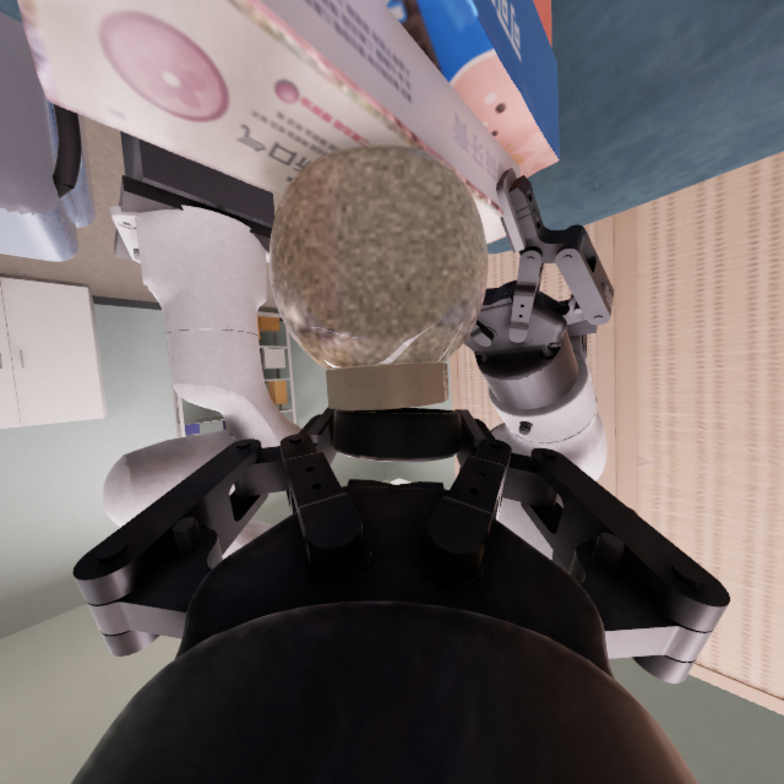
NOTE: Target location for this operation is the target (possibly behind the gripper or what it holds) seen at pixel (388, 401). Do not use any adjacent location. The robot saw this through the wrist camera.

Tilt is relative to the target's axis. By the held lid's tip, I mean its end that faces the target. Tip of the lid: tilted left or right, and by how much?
Right by 5°

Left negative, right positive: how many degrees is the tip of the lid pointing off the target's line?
5°

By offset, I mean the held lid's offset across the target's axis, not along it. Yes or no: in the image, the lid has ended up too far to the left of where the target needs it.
No

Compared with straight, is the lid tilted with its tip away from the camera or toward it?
It's tilted with its tip away from the camera.

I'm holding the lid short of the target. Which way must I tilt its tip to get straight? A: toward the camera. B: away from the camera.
A
